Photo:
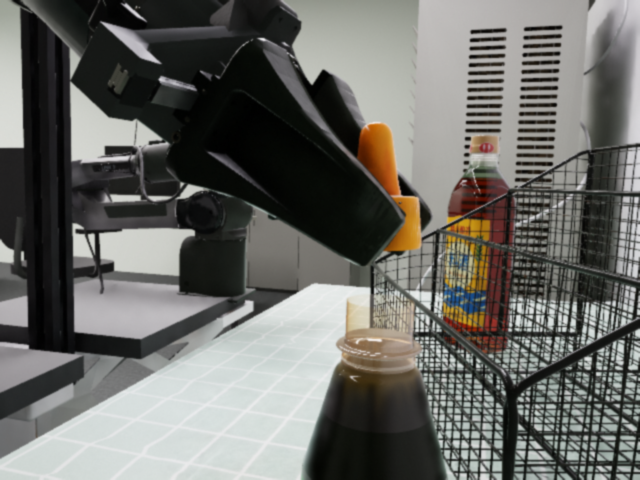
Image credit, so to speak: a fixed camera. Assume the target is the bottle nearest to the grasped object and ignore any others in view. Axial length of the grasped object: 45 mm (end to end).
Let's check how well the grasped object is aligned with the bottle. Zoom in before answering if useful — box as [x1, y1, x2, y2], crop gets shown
[150, 80, 540, 470]
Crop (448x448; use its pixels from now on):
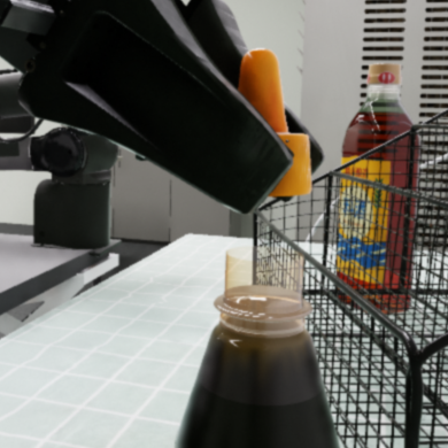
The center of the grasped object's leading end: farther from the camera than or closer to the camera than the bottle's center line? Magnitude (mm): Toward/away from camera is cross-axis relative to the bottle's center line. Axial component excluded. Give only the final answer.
Closer, 5.0 mm
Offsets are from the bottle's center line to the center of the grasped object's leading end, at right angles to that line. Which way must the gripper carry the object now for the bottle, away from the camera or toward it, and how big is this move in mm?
Away from the camera, 5.0 mm.
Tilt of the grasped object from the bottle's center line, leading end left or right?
Right
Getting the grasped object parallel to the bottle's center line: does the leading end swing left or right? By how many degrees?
Left, 2 deg
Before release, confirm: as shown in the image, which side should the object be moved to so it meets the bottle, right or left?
Right
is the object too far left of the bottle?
yes
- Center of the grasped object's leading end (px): x=260, y=192
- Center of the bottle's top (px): x=263, y=295
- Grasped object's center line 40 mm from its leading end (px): x=259, y=63
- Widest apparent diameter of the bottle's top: 80 px
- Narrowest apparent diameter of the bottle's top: 22 px
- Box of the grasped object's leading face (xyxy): [210, 188, 311, 196]
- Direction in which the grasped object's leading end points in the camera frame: [0.01, 1.00, 0.06]
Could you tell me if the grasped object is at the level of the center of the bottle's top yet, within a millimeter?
No
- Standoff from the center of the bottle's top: 34.2 mm
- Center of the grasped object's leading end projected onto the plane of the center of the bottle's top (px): x=256, y=299
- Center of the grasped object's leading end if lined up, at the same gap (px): x=267, y=191
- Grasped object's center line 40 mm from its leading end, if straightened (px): x=265, y=63
